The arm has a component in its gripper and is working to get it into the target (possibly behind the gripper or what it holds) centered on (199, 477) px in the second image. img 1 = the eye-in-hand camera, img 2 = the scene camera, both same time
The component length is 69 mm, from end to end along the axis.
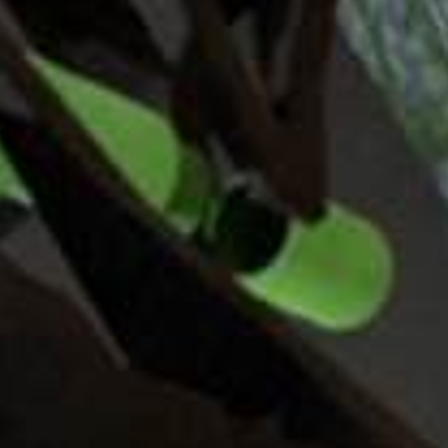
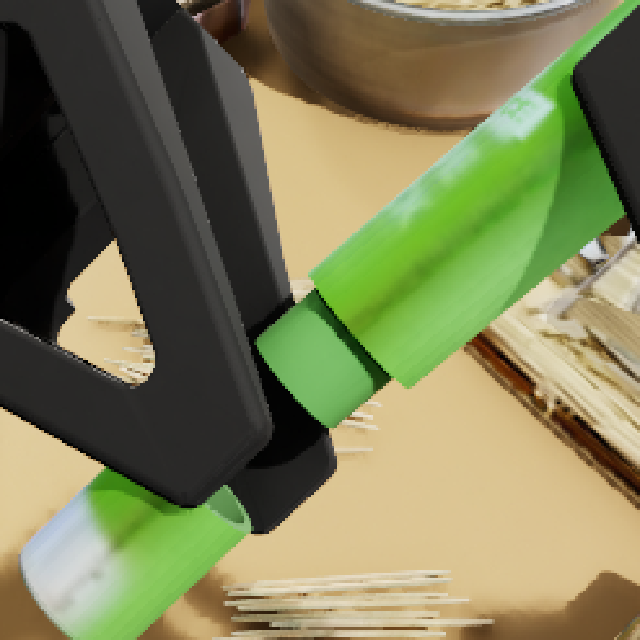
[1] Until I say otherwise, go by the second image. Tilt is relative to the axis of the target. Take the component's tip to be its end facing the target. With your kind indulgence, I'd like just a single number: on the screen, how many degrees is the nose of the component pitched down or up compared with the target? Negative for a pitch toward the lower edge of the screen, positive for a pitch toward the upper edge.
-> +4°

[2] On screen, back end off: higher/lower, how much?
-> Lower, 4°

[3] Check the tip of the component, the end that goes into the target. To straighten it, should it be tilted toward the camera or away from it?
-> Toward the camera

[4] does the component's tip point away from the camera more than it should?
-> yes

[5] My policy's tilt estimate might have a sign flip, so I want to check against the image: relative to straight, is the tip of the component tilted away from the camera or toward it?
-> The tip is tilted away from the camera.
